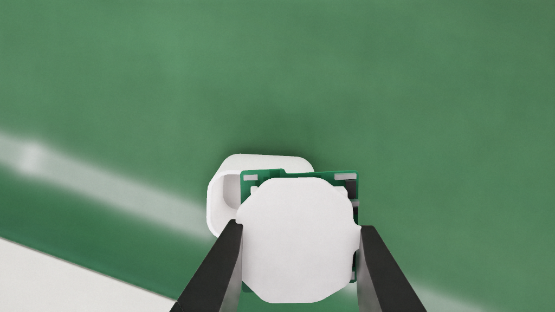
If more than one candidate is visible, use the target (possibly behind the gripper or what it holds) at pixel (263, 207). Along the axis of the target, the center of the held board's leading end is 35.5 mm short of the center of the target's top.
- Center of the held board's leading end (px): (299, 230)
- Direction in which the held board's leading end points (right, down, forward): [0.01, -0.15, 0.99]
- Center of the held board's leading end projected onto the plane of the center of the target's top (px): (296, 202)
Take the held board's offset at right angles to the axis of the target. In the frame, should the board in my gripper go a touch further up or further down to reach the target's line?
down
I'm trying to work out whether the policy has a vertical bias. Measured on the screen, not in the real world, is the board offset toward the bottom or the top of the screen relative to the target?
Top
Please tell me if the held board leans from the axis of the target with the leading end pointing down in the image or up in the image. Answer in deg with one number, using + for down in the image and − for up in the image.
0
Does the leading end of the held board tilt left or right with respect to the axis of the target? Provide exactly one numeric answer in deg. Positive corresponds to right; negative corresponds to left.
0
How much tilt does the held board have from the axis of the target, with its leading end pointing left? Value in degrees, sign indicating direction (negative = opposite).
0
